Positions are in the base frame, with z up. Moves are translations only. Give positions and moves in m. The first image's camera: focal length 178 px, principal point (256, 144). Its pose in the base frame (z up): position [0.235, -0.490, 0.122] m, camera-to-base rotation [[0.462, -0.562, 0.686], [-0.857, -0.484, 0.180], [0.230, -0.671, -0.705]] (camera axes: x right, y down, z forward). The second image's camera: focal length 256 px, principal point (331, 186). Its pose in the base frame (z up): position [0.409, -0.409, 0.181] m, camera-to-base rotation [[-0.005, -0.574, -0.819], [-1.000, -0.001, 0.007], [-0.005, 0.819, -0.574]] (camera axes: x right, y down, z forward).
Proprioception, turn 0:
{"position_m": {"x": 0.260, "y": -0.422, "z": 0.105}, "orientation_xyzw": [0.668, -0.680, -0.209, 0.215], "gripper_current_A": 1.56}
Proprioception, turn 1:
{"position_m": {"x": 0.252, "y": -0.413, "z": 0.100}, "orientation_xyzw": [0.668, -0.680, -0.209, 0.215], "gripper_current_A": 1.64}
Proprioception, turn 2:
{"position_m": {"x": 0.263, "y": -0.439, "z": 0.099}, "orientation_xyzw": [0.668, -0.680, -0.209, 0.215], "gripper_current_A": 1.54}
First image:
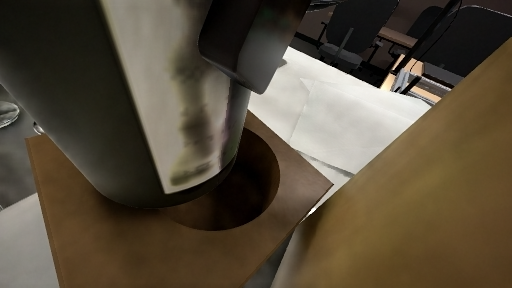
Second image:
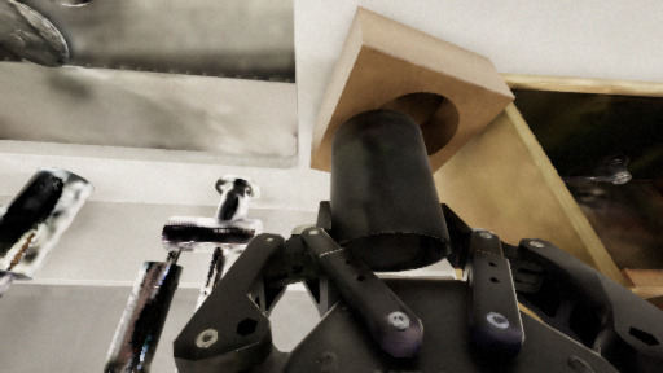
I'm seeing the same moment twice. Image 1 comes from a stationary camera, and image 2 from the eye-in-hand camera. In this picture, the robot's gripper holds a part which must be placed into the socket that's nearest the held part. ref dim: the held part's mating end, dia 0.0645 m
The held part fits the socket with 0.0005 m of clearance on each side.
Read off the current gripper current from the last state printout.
1.54 A
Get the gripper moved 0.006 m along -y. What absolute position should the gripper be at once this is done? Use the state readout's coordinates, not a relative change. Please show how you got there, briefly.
Now at {"x": 0.263, "y": -0.439, "z": 0.099}
Move by {"x": 0.000, "y": -0.006, "z": 0.000}
x: 0.263 + 0.000 = 0.263
y: -0.439 - 0.006 = -0.445
z: 0.099 + 0.000 = 0.099
Answer: {"x": 0.263, "y": -0.445, "z": 0.099}
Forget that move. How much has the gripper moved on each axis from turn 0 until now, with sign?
{"x": 0.003, "y": -0.017, "z": -0.006}
